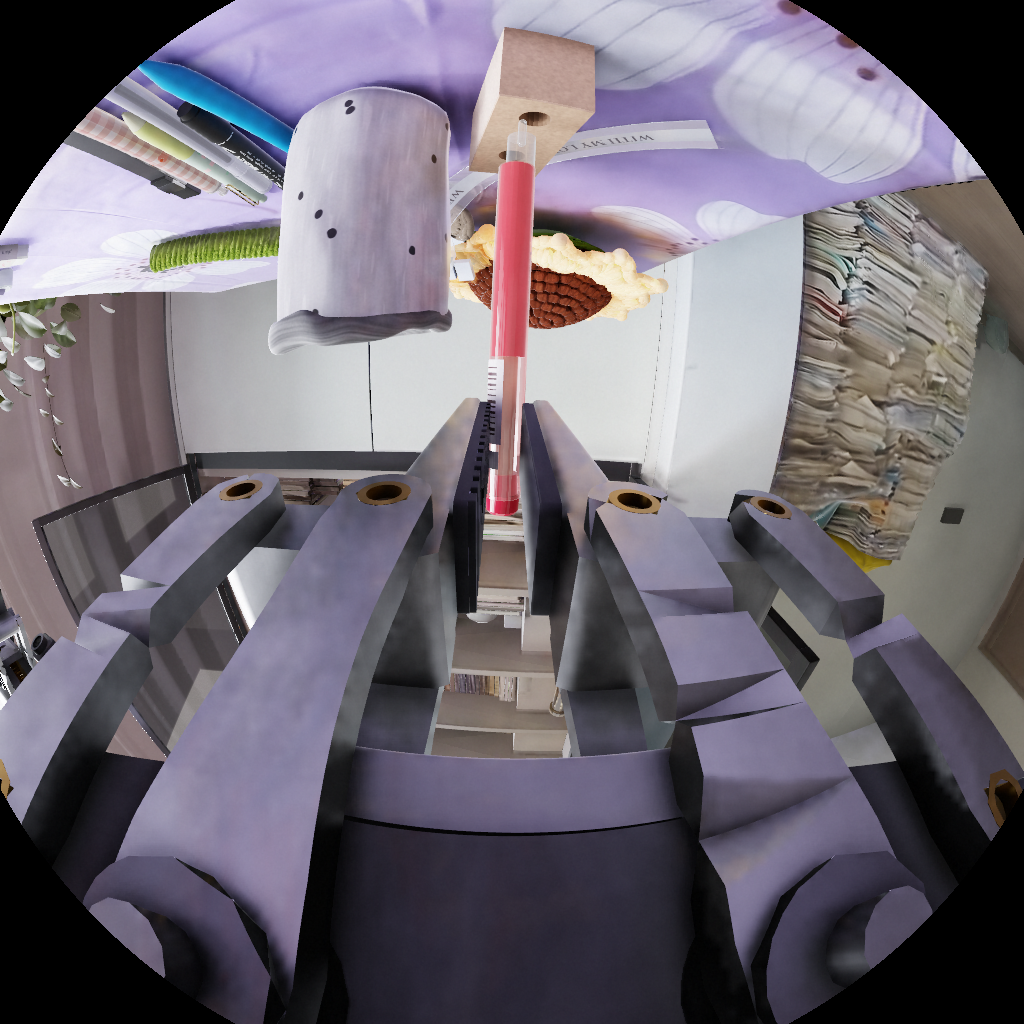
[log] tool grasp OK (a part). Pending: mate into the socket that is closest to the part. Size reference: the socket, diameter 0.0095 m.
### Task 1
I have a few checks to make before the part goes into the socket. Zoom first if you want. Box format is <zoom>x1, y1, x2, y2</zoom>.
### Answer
<zoom>450, 100, 560, 210</zoom>
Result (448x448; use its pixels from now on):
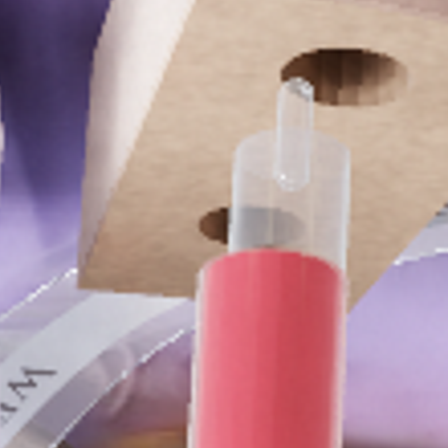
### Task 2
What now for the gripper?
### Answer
Tilt the part's tail end 4 degrees away from the camera, pivoting on its leading end. Shift the part 4 mm right and 1 mm towards the camera. Then slide it straight in.
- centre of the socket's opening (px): (346, 78)
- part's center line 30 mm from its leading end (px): (280, 407)
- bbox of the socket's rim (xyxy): [279, 47, 413, 107]
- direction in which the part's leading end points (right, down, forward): [0.04, -0.94, -0.34]
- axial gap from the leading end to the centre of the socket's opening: 0 mm
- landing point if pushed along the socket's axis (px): (297, 79)
